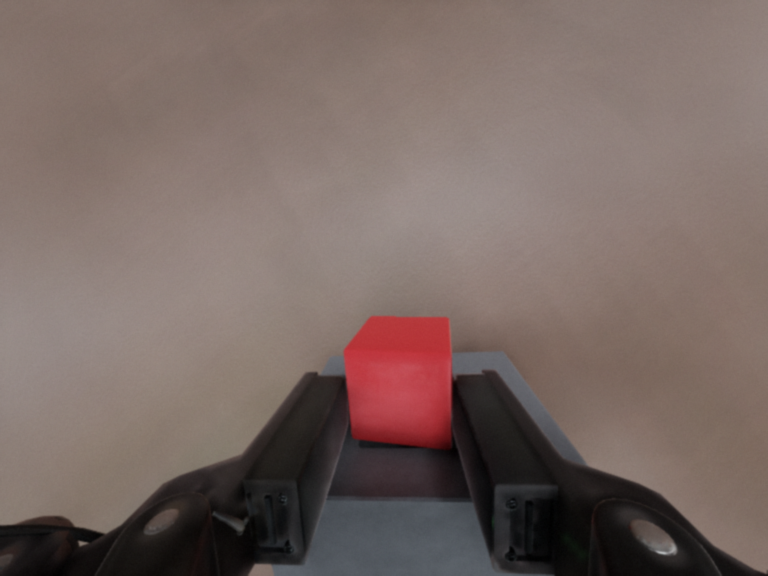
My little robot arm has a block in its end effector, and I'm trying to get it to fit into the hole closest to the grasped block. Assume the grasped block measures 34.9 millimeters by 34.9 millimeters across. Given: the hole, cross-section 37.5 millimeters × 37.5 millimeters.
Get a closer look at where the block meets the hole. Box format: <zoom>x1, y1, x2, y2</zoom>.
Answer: <zoom>310, 260, 540, 490</zoom>
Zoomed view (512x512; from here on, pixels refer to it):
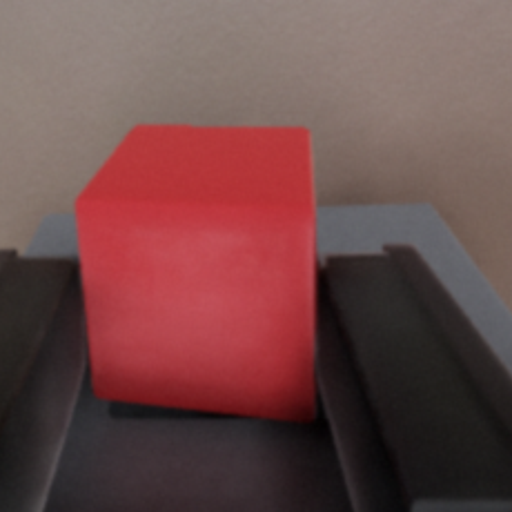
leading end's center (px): (214, 339)
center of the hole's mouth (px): (223, 334)
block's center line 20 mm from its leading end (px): (209, 238)
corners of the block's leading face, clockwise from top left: (144, 278), (311, 289), (317, 429), (90, 402)
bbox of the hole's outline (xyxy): [106, 271, 351, 418]
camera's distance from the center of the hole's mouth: 12.1 cm
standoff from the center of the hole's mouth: 0.8 mm
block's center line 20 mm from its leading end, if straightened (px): (208, 240)
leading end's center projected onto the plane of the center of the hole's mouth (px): (214, 343)
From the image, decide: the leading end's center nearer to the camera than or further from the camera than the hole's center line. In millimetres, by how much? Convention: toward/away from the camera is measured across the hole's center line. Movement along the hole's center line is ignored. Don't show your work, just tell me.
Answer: 2.3 mm nearer
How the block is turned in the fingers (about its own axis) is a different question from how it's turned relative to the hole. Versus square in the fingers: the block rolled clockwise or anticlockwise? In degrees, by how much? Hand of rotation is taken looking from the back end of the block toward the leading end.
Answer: 8° clockwise
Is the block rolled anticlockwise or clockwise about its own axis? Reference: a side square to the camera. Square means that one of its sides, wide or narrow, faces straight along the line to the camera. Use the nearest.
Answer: clockwise
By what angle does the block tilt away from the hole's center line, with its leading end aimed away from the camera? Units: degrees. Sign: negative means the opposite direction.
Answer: -2
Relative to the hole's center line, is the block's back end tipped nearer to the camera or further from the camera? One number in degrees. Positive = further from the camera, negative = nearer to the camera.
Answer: 2
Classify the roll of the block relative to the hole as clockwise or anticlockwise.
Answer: clockwise
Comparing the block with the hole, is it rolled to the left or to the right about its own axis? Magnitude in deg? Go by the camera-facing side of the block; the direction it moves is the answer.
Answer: 8° left
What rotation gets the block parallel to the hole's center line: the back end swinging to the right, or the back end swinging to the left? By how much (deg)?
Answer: 1° left
